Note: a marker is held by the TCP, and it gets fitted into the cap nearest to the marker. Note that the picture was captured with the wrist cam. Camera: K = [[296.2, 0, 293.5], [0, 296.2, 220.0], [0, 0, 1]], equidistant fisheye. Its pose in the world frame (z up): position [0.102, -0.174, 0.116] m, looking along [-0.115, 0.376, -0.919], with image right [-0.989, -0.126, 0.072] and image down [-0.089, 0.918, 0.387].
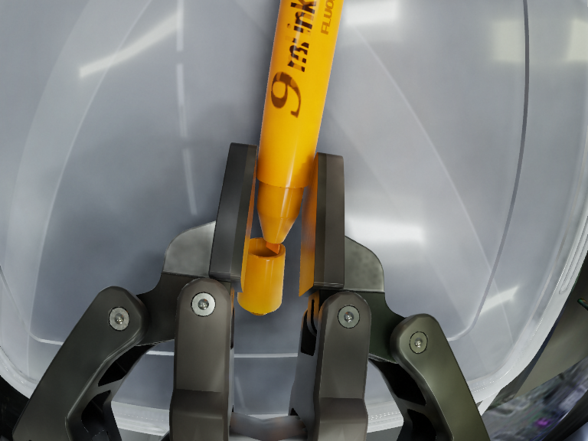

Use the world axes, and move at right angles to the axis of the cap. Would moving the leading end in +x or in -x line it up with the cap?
+x
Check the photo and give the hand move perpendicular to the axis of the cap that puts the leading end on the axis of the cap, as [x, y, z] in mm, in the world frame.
[3.2, -0.2, -6.6]
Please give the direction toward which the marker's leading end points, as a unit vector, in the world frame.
[0.03, 1.00, -0.03]
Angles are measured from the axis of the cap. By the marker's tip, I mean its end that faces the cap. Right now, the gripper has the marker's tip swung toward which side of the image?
Left
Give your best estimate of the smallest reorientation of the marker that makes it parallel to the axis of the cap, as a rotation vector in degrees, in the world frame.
[0, 0, 2]
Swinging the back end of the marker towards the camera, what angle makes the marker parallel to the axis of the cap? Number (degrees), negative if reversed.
0
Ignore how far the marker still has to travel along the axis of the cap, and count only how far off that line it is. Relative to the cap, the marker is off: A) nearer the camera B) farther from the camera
A
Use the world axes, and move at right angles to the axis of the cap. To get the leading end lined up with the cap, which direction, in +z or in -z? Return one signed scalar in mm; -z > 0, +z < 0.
7
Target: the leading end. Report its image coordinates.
[273, 251]
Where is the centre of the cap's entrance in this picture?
[264, 247]
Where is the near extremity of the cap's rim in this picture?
[262, 257]
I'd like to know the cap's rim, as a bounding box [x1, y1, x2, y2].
[245, 238, 282, 257]
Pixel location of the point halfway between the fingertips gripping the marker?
[283, 167]
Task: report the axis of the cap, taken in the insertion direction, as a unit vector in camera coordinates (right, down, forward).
[-0.13, 0.91, 0.40]
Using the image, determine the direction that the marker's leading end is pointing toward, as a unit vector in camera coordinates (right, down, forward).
[-0.16, 0.90, 0.40]
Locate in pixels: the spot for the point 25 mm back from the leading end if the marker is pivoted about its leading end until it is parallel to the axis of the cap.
[281, 182]
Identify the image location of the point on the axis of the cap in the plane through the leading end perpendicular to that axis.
[264, 242]
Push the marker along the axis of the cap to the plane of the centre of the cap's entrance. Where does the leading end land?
[272, 257]
